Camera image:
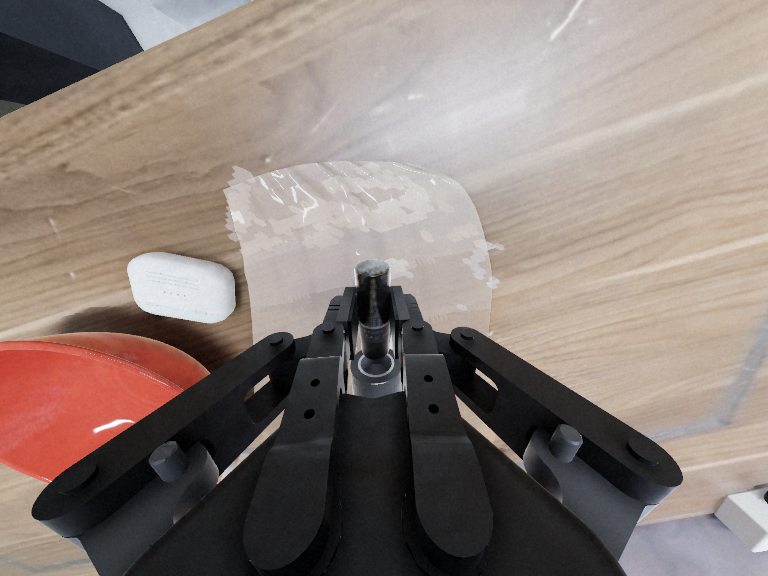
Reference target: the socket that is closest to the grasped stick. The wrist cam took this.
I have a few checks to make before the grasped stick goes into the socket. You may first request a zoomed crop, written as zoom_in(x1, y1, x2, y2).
zoom_in(320, 210, 490, 380)
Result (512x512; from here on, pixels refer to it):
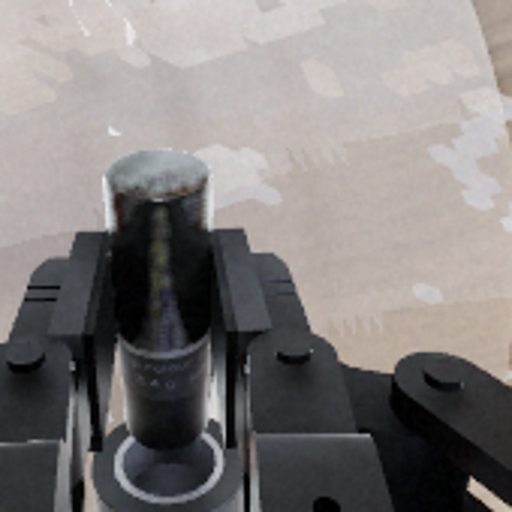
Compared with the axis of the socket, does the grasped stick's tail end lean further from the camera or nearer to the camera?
Nearer
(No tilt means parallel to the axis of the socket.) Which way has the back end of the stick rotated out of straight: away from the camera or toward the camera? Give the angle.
Toward the camera, 9°
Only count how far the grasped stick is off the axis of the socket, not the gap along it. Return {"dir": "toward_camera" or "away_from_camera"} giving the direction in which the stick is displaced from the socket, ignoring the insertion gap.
{"dir": "away_from_camera"}
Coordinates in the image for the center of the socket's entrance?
(169, 460)
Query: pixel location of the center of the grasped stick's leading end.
(167, 419)
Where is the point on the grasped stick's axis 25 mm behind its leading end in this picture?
(163, 334)
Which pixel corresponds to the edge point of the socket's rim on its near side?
(170, 497)
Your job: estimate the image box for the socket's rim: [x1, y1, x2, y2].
[122, 428, 215, 497]
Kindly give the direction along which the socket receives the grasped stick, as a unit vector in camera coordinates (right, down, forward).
[0.01, 0.90, 0.43]
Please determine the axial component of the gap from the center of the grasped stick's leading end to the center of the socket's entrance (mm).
7.6 mm
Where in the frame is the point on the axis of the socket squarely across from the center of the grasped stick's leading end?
(168, 433)
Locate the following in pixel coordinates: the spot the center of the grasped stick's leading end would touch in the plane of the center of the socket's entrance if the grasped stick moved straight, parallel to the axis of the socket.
(168, 446)
